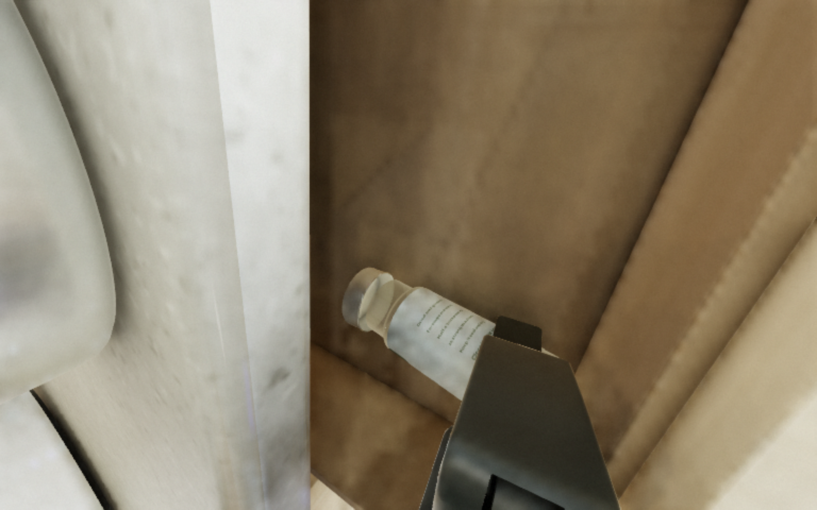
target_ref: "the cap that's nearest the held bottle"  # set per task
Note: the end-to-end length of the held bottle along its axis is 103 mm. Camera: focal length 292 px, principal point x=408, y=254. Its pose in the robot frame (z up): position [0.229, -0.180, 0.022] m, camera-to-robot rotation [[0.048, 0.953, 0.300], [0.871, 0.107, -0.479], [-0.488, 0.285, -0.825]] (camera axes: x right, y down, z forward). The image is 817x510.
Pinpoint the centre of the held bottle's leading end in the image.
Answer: x=386, y=304
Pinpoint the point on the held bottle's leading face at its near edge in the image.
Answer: x=371, y=298
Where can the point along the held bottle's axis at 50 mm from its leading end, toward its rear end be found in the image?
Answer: x=450, y=344
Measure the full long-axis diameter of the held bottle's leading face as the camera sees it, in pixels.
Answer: 56 px
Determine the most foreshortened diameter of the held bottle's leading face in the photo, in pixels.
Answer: 29 px
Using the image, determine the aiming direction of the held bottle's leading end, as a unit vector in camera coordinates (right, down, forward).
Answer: [-0.77, -0.35, 0.53]
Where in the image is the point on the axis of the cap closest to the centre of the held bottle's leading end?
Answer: x=382, y=304
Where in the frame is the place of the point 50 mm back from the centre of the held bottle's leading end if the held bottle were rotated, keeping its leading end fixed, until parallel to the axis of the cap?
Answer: x=457, y=335
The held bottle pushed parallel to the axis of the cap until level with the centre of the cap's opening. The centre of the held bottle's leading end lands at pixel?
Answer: x=381, y=302
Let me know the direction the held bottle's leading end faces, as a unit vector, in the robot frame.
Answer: [-0.21, -0.96, -0.16]
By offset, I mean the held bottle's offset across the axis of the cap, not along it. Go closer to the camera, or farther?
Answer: Closer.
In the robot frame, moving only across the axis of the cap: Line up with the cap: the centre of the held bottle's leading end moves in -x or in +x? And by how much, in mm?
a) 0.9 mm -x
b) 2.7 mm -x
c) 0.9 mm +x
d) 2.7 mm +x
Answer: b
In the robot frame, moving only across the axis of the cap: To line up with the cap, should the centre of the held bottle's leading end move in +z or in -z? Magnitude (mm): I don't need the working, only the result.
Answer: +z, 4.5 mm
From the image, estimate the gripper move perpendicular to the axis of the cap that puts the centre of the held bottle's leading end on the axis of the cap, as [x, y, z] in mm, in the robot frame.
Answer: [-2.7, 0.5, 4.5]
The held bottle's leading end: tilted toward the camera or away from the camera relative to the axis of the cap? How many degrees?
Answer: away, 7°
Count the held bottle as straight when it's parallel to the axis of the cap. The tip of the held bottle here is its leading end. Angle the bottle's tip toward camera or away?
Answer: toward
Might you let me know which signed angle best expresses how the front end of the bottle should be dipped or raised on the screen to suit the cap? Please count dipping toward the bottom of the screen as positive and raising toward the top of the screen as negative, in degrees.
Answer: +7°
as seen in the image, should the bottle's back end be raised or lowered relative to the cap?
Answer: it should be raised.
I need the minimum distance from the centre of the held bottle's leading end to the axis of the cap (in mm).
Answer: 5.3 mm
